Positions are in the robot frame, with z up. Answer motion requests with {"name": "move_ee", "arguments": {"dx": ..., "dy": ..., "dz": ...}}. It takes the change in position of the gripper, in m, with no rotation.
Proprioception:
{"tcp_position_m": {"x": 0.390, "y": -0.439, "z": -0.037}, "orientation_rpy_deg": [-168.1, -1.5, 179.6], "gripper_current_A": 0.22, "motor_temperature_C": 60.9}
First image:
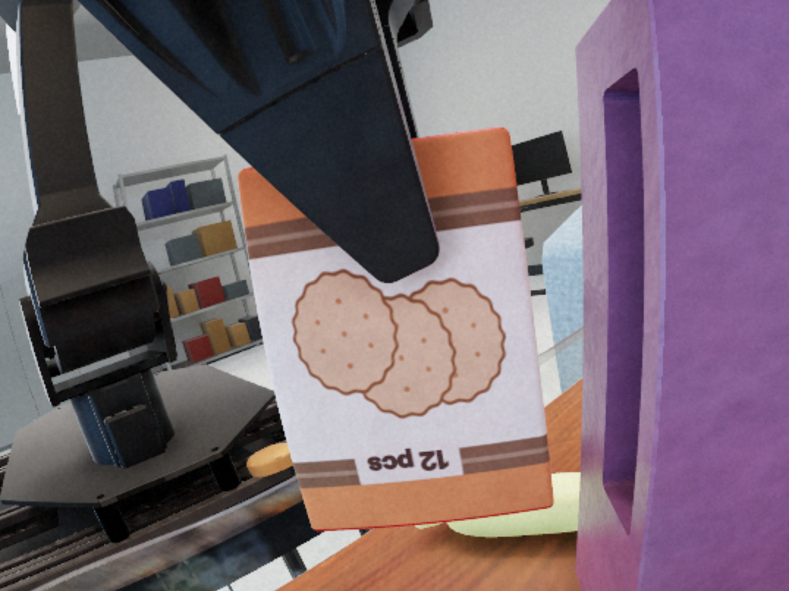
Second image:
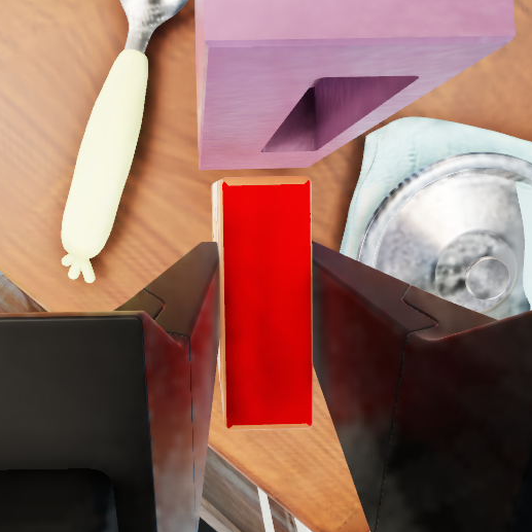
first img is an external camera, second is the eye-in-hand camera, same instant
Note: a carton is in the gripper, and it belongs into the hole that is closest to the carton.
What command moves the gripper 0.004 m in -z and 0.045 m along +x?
{"name": "move_ee", "arguments": {"dx": 0.045, "dy": 0.000, "dz": -0.004}}
